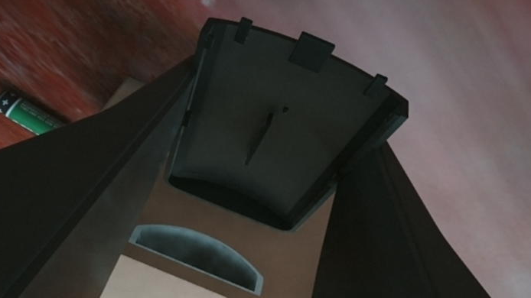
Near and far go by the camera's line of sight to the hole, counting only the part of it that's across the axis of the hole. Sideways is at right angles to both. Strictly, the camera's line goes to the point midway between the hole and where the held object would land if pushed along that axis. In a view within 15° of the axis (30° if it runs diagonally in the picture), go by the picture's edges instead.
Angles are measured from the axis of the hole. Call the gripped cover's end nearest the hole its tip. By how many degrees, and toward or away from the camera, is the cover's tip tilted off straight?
7 degrees, away from the camera.
